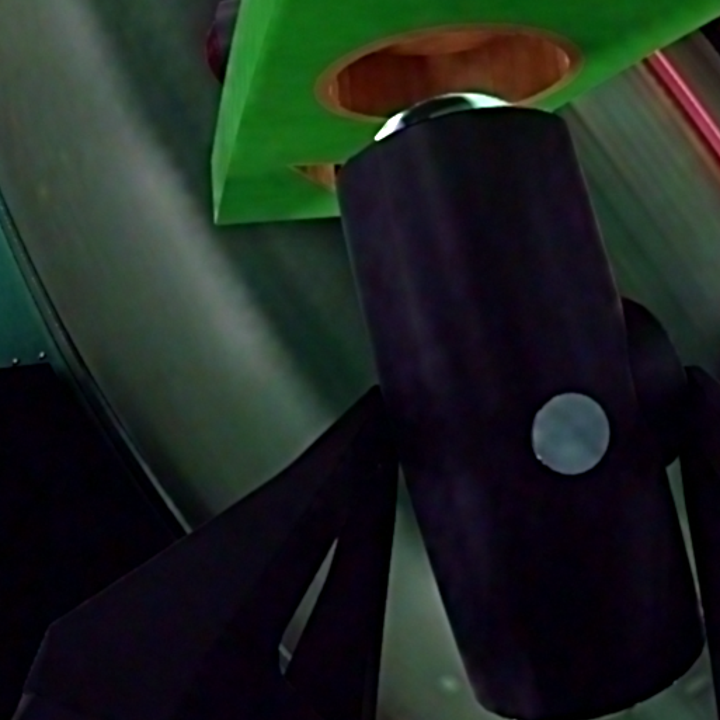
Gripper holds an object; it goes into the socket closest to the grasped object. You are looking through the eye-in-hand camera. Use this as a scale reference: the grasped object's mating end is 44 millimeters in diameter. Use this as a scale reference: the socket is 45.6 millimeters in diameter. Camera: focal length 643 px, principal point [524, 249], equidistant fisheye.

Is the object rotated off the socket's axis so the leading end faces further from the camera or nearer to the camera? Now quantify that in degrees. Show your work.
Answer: If it were straight, the object would be seen about 72° from end-on
It's seen about 67° from end-on
Its back end leans 72 - 67 = 5° nearer to the camera, so its leading end points further from the camera
So: Further, 5°

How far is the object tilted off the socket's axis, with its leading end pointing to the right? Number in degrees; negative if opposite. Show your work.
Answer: Leading end at [439, 106]
50 mm back along its center line: [507, 370]
If it were straight, that would be at [474, 375]
The difference has a component of 32.7 px to the right
At about 5.67 px/mm, that's 32.7 / 5.67 = 5.8 mm
Its back end leans asin(5.8 / 50) = 7° that way, so its leading end points to the left
So: -7

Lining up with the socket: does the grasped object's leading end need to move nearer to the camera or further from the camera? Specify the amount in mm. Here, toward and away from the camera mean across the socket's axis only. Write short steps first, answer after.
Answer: Leading end at [439, 106], socket at [450, 82]
Gap along the axis ≈ 4.8 mm
Pushed straight in, it lands at [436, 83]
Its miss has a component of 0.3 px nearer to the camera
Scale that way ≈ 1.79 px/mm
Offset = 0.3 / 1.79 = 0.2 mm
So: Further, 0.2 mm
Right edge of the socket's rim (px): [568, 69]
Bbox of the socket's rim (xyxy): [329, 31, 568, 119]
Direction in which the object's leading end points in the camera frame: [-0.26, -0.95, 0.16]
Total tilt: 9°
